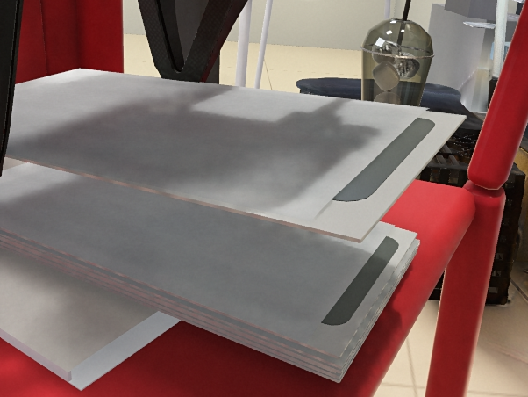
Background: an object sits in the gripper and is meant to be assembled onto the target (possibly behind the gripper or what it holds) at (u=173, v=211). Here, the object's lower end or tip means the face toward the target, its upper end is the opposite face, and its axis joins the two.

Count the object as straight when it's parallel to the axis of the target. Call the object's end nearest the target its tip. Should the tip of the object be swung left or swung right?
It should be swung left.

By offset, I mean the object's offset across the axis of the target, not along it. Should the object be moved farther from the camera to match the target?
Yes

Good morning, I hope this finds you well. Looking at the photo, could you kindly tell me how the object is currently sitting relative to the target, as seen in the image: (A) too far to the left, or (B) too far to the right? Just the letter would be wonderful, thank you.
A

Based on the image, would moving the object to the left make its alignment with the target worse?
Yes

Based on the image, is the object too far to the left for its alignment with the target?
Yes
